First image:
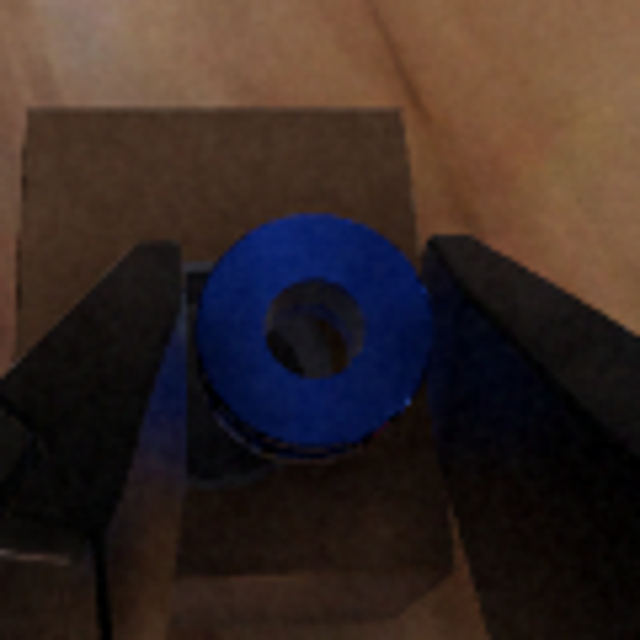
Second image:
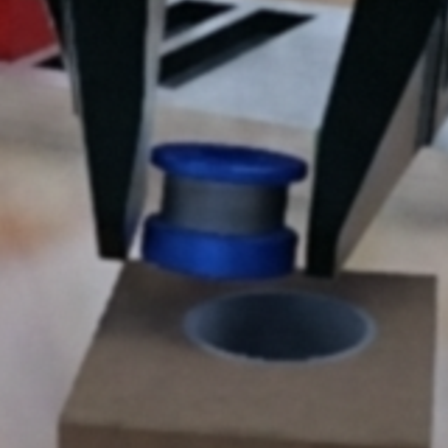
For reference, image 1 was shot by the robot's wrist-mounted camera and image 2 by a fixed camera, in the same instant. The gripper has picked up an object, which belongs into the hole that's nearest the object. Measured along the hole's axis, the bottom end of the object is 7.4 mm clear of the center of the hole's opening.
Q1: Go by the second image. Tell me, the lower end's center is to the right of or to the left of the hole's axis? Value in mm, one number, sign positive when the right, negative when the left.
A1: -8

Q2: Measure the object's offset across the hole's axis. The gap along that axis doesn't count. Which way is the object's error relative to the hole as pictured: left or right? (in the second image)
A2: Left

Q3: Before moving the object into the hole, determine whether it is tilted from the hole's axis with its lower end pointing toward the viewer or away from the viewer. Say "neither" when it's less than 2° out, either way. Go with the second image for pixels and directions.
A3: Toward

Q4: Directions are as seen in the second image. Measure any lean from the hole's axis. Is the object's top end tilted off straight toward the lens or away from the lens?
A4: Away from the lens, 10.2 degrees.

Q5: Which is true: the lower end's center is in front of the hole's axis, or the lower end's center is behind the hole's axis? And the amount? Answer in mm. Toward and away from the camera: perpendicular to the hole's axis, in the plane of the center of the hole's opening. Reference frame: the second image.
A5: 2 mm behind

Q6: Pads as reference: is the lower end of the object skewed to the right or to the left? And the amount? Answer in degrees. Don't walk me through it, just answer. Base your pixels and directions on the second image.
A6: 0.9° left
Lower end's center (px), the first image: [304, 359]
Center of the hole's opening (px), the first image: [209, 370]
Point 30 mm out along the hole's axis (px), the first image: [230, 233]
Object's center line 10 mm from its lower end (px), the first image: [311, 337]
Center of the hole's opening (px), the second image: [278, 325]
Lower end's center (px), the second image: [216, 263]
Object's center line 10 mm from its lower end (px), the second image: [226, 186]
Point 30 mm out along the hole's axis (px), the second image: [290, 98]
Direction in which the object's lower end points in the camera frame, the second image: [-0.08, 0.95, 0.29]
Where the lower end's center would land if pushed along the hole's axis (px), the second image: [214, 316]
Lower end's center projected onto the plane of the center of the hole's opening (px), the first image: [294, 386]
